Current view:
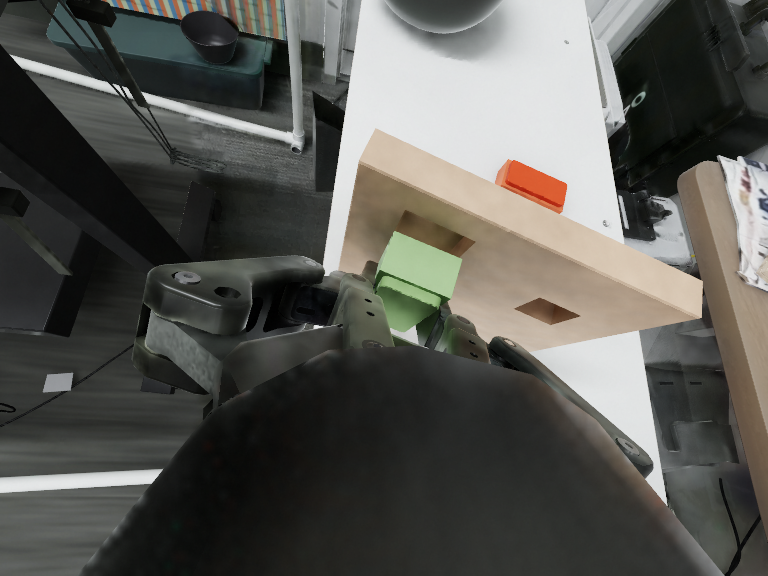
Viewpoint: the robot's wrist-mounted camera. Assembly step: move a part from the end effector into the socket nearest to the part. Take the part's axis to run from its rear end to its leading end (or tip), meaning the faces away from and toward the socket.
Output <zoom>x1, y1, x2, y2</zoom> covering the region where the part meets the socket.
<zoom>350, 170, 540, 360</zoom>
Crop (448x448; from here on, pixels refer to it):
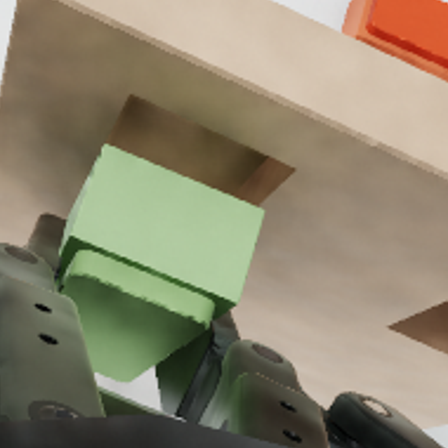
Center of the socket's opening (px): x=161, y=201
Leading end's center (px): x=138, y=238
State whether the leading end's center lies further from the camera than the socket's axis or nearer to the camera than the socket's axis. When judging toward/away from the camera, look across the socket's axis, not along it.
Further
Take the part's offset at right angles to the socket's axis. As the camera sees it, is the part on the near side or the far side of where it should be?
the far side
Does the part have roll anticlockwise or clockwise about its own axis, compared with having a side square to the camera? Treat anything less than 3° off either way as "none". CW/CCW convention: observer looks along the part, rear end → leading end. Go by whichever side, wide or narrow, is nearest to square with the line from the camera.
Clockwise
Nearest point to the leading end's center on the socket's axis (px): x=148, y=236
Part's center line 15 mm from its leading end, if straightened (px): x=115, y=298
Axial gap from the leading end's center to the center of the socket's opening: 8.8 mm
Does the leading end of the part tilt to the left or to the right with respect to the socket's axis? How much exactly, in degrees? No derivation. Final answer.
2° left
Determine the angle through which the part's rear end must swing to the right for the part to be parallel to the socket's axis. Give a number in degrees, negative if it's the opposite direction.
-2
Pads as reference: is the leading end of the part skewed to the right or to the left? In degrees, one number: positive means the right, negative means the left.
0
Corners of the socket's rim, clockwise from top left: x=130, y=93, x=297, y=169, x=183, y=276, x=65, y=225
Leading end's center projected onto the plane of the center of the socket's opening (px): x=151, y=204
